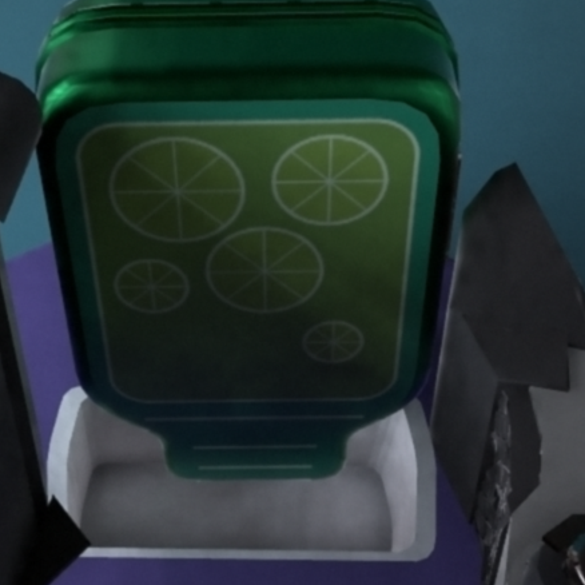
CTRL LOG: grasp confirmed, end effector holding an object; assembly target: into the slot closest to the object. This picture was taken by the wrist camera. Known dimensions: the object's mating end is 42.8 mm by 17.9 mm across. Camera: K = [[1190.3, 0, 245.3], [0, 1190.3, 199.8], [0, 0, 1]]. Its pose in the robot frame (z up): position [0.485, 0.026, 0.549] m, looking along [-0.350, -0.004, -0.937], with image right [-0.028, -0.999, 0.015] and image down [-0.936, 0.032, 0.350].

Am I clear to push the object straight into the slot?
No. Swing the object's rear end 5° right and 12° closer to the camera, pivoting on its leading end. Move the object 1.2 mm left and 4.2 mm closer to the camera. Then slide it straight in.
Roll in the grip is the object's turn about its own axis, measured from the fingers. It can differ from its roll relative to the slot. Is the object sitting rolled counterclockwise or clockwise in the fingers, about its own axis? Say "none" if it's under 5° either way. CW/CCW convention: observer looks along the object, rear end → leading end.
none
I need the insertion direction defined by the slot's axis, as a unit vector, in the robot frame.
[-0.83, 0.05, -0.56]
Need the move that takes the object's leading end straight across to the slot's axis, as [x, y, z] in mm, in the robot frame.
[-2.2, 1.7, 3.4]
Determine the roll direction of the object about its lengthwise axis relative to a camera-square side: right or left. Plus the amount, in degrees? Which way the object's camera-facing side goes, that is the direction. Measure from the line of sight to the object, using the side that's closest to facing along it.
1° left
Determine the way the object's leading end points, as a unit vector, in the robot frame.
[-0.93, 0.00, -0.37]
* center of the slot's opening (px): (242, 470)
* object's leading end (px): (255, 434)
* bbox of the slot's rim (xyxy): [59, 393, 424, 552]
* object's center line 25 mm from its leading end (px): (252, 304)
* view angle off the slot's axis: 23°
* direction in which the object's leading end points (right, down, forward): [0.02, 0.74, 0.67]
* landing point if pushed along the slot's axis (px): (254, 441)
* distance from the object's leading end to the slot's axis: 4.4 mm
